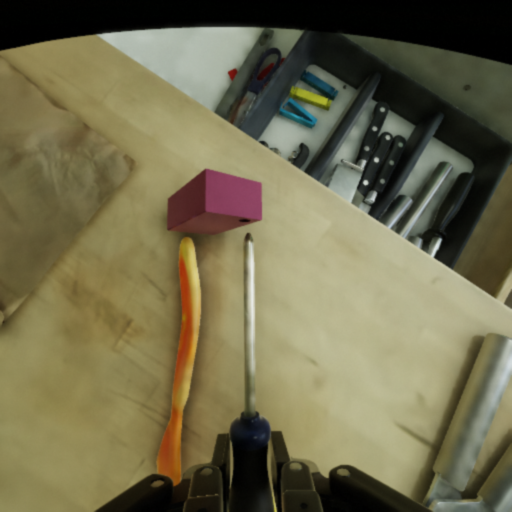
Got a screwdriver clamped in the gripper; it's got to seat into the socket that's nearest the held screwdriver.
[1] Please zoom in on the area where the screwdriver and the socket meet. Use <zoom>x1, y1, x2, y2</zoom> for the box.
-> <zoom>210, 200, 310, 300</zoom>
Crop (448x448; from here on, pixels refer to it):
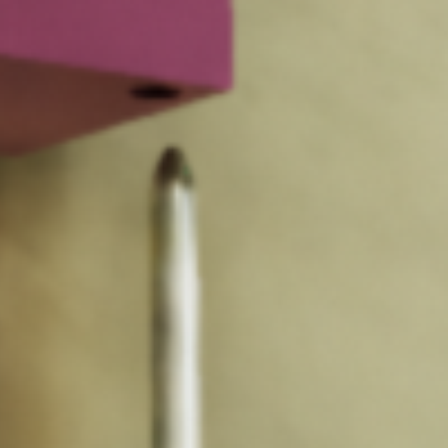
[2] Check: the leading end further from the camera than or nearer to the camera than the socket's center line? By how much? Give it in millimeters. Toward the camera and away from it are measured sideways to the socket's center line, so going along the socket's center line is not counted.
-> Hard to tell from this view: somewhere between 6.0 mm nearer and 5.0 mm further. I'd look again from closer, or from another side.
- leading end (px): (172, 147)
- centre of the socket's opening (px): (155, 92)
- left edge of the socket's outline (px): (127, 92)
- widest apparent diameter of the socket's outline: 55 px
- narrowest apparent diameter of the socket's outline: 12 px
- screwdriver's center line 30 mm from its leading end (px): (175, 386)
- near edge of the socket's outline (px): (155, 86)
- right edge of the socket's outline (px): (183, 92)
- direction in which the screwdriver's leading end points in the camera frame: [-0.01, -1.00, 0.09]
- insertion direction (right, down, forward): [-0.01, -1.00, 0.09]
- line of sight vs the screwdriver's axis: 80°
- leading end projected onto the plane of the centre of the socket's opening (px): (172, 96)
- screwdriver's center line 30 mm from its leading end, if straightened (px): (174, 386)
